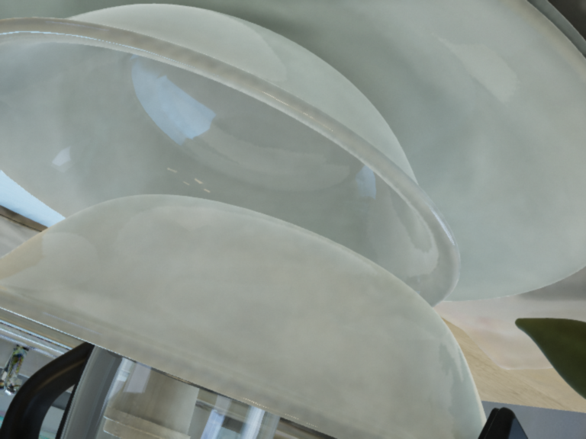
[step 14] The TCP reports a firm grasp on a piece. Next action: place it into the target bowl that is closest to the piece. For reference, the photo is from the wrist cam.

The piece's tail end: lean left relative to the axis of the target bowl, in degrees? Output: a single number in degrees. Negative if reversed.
+1
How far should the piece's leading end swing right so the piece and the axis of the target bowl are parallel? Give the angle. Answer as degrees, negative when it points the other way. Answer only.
-1
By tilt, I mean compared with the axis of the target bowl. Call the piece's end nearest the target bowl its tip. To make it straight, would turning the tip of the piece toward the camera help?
No
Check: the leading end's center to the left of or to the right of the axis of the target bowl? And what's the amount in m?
0.0240 m right
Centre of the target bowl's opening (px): [200, 221]
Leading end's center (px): [279, 263]
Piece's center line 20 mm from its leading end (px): [252, 334]
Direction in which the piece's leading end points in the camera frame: [0.34, -0.88, 0.32]
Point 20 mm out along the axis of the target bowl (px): [171, 288]
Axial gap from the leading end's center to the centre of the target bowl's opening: 0.0039 m
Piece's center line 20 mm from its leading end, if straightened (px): [254, 333]
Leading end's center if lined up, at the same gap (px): [195, 233]
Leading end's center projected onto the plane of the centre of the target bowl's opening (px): [284, 250]
